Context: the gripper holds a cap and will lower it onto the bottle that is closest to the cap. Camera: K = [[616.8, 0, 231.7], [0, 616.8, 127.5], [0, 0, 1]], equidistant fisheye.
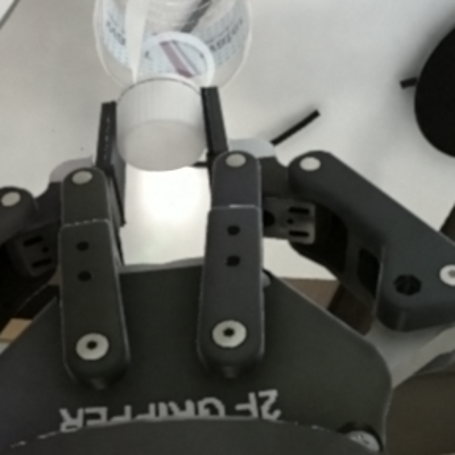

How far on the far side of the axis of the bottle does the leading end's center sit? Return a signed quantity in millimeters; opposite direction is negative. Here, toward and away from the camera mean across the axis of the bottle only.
-1.8
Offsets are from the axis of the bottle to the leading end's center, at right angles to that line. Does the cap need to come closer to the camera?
No.
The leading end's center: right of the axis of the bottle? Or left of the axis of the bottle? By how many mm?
Left, 4.5 mm
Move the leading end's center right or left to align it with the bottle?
Right
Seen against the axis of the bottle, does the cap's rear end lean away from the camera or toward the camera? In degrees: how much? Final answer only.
Away, 11°
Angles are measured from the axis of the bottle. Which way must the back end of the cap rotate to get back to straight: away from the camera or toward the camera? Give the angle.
Toward the camera, 11°
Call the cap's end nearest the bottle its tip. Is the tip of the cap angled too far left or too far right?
Too far left
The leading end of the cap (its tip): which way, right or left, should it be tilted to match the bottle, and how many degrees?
Right, 3°
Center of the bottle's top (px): (173,97)
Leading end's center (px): (160,103)
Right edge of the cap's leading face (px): (203,102)
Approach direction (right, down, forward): [-0.08, -0.62, 0.78]
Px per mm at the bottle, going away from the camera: 2.5
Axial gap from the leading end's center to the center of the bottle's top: 5.9 mm
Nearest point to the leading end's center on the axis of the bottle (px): (174,108)
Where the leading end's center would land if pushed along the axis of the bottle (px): (160,92)
